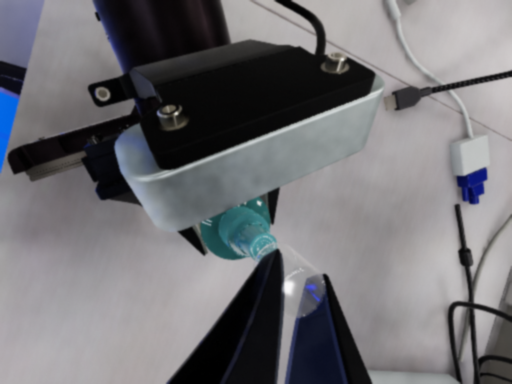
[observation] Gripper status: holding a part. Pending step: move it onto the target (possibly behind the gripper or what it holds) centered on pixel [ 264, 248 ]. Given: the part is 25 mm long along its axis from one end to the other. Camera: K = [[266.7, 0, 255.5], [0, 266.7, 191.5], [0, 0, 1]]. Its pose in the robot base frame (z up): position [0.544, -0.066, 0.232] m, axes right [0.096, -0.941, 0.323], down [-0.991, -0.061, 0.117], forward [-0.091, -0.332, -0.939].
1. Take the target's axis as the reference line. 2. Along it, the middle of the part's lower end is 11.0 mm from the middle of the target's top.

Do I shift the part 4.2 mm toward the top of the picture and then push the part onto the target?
Yes. It's already straight, so go ahead.

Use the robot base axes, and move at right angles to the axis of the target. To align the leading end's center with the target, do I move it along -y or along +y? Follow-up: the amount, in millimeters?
+y, 1.6 mm

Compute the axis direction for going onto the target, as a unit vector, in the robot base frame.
[0.00, 0.00, -1.00]

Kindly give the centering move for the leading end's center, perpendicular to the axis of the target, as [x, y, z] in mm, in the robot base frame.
[4.0, 1.6, 0.0]

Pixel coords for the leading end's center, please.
(275, 265)

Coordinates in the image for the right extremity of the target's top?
(278, 246)

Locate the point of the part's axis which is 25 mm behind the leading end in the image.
(302, 292)

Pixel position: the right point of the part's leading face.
(296, 262)

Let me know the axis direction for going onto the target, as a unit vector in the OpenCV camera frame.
[-0.32, -0.12, 0.94]

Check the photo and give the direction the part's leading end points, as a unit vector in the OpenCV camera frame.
[-0.30, -0.13, 0.94]

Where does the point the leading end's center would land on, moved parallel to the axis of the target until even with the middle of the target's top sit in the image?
(266, 256)
